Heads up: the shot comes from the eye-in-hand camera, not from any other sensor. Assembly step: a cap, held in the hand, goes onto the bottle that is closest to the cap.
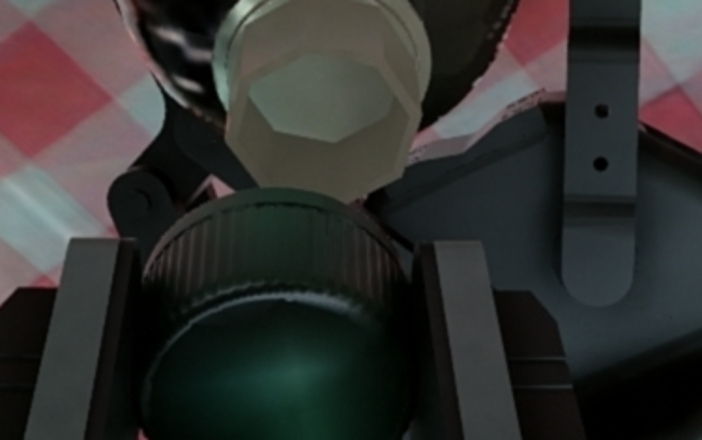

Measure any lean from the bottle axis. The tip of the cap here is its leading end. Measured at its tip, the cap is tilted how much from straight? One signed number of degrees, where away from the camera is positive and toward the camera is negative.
+3°
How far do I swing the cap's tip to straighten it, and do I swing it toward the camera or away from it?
3°, toward the camera
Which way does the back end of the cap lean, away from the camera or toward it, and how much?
Toward the camera, 3 degrees.
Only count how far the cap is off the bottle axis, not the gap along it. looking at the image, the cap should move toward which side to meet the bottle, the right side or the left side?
the right side
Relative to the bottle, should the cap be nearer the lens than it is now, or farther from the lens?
Nearer
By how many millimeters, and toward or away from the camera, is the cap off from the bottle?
6 mm away from the camera.
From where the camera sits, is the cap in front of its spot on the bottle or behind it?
behind
